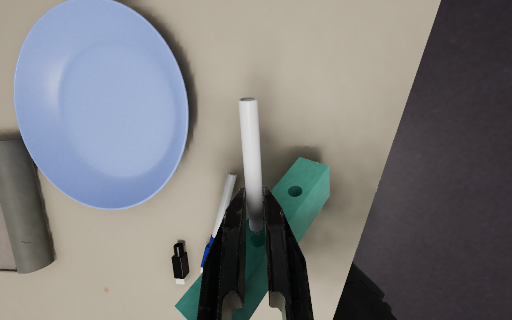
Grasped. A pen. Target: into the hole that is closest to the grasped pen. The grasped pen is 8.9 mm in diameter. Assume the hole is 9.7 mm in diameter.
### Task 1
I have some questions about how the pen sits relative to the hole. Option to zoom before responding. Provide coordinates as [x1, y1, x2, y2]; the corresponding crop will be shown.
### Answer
[200, 190, 300, 290]
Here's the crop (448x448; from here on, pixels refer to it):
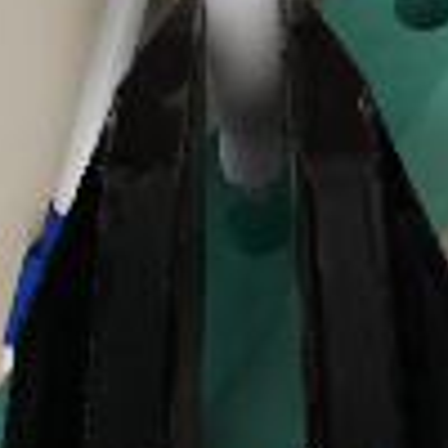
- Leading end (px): (255, 199)
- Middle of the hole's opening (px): (260, 222)
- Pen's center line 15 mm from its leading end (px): (249, 107)
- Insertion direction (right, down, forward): [0.20, 0.74, 0.64]
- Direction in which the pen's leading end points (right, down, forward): [0.05, 0.89, 0.45]
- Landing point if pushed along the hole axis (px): (258, 207)
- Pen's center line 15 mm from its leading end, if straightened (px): (230, 130)
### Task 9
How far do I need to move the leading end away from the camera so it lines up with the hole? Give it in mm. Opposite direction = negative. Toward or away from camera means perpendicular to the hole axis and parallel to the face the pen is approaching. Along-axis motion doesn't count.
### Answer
-2
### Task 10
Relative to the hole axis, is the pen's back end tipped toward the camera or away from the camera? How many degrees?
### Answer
Away, 10.9°
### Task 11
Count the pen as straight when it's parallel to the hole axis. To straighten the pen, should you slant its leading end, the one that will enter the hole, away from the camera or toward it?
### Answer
away
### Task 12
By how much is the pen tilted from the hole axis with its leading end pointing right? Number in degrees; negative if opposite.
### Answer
-12.3
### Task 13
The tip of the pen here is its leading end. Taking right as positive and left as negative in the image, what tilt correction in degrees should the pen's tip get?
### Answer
12.3°
